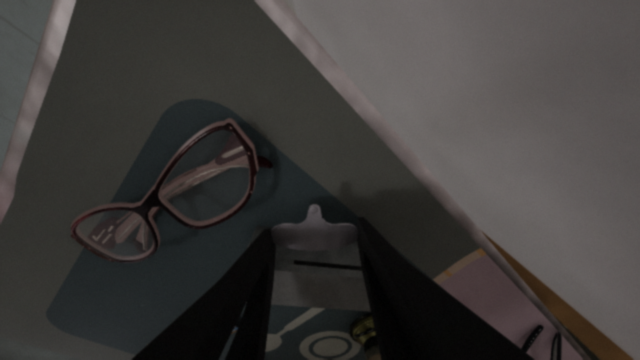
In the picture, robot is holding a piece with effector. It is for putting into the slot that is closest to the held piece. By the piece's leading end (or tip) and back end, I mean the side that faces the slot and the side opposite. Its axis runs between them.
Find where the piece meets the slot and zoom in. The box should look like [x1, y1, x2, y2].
[210, 140, 430, 360]
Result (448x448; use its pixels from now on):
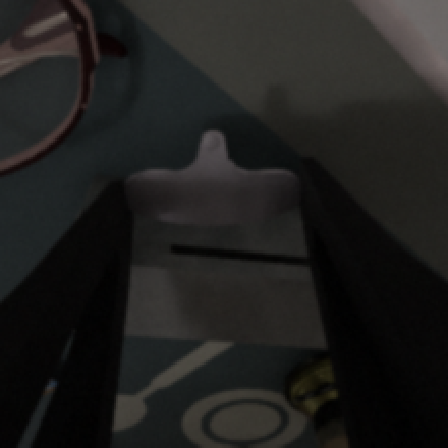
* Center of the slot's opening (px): [246, 255]
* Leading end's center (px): [212, 223]
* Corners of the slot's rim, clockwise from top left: [171, 244], [317, 258], [320, 267], [170, 253]
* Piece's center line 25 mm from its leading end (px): [212, 140]
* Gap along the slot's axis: 20.3 mm
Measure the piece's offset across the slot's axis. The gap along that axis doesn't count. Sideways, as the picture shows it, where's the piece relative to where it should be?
Too far left
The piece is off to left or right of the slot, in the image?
Left
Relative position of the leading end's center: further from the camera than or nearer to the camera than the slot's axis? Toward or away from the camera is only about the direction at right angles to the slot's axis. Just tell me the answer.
Nearer
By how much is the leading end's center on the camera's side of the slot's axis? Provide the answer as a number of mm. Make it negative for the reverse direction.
11.6
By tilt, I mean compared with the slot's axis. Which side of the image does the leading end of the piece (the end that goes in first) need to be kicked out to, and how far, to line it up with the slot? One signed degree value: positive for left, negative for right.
8°
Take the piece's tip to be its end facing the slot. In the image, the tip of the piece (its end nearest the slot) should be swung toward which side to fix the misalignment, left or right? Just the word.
left
